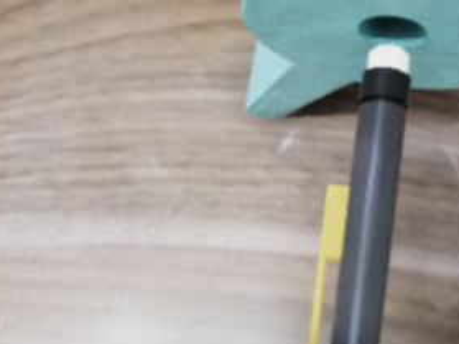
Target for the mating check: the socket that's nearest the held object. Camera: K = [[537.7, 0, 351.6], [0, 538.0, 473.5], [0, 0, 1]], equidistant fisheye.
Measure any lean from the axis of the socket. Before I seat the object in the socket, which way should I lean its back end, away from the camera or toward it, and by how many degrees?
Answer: Away from the camera, by 3 degrees.

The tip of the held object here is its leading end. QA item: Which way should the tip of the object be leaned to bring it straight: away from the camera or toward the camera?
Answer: The tip should be leaned 3° toward the camera.

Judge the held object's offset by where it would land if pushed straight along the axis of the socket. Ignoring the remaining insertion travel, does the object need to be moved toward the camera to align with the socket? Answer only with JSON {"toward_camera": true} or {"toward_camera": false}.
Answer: {"toward_camera": true}

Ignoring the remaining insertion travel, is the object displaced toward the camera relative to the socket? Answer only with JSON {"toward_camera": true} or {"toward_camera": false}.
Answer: {"toward_camera": false}
